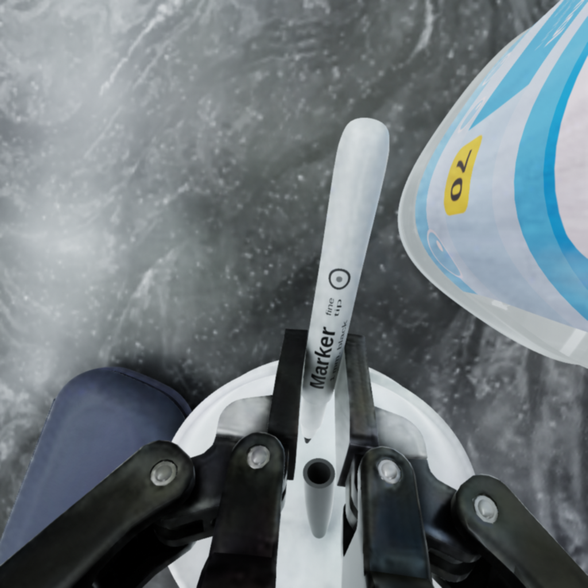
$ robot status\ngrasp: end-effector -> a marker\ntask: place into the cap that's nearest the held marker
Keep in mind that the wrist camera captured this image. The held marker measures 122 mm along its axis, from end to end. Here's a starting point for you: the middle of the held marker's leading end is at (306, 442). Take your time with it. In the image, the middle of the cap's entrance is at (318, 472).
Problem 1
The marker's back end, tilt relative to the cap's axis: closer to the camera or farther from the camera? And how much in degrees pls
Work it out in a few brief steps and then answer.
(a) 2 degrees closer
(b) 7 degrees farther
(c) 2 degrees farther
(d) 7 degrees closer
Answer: If it were straight, the marker would be seen about 35° from end-on
It's seen about 28° from end-on
Its back end leans 35 - 28 = 7° closer to the camera, so its leading end points farther from the camera
Answer: d
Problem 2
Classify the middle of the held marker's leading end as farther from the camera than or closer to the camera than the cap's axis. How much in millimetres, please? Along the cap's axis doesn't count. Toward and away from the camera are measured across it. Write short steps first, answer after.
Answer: Leading end at (306, 442), cap at (318, 472)
Gap along the axis ≈ 13.3 mm
Pushed straight in, it lands at (307, 461)
Its miss has a component of 11.0 px farther from the camera
Scale that way ≈ 2.29 px/mm
Offset = 11.0 / 2.29 = 4.8 mm
Answer: farther, 4.8 mm
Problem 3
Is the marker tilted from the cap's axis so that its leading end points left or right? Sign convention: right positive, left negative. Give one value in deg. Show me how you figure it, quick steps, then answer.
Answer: Leading end at (306, 442)
50 mm back along its center line: (322, 362)
If it were straight, that would be at (304, 346)
The difference has a component of 17.7 px right
At about 3.2 px/mm, that's 17.7 / 3.2 = 5.5 mm
Its back end leans asin(5.5 / 50) = 6° that way, so its leading end points left
Answer: -6
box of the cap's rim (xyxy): [307, 462, 330, 484]
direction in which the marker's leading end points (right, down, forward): [-0.07, 0.74, 0.67]
